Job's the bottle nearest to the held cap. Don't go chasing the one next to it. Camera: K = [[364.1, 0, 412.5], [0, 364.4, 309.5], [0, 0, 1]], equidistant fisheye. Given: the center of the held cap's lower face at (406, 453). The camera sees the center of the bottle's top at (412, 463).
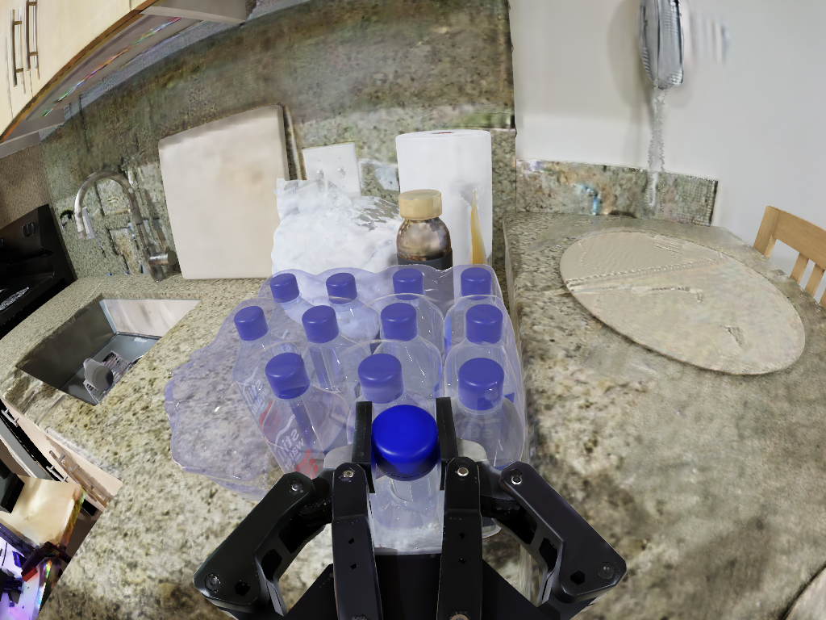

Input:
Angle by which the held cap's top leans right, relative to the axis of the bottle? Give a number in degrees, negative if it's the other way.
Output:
0
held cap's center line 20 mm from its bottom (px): (403, 428)
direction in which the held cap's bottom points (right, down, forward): [0.06, 0.80, 0.60]
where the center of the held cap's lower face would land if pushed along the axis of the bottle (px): (408, 464)
